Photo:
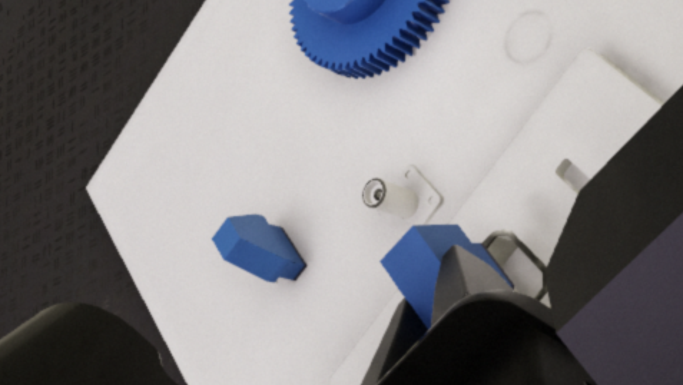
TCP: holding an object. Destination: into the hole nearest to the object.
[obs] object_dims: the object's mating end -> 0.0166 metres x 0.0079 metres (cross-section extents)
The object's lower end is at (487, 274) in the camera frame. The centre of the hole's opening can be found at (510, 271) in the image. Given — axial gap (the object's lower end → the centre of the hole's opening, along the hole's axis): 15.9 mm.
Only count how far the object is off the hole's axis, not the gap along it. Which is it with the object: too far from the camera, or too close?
Too close to the camera, 5.1 mm.

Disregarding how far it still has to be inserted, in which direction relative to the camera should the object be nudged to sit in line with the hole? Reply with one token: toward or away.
away

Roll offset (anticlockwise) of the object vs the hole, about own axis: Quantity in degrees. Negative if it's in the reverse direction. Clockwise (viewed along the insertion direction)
-10

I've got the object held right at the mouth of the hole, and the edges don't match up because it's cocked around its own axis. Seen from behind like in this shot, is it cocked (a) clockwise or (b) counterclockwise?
a

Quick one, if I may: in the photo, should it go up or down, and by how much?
Up, 2.3 mm

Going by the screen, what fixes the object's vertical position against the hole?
Bring it higher

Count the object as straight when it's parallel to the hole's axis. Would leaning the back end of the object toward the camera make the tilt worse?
Yes

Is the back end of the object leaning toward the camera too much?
Yes

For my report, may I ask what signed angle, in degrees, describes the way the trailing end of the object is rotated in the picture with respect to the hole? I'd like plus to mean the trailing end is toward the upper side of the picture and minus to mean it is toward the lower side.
-11°

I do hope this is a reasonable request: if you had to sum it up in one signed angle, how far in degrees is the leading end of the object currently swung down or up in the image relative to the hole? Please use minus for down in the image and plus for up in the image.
+11°
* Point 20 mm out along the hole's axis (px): (462, 257)
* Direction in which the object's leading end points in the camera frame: [0.60, 0.04, 0.80]
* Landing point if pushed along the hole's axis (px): (524, 285)
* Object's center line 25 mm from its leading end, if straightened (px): (419, 255)
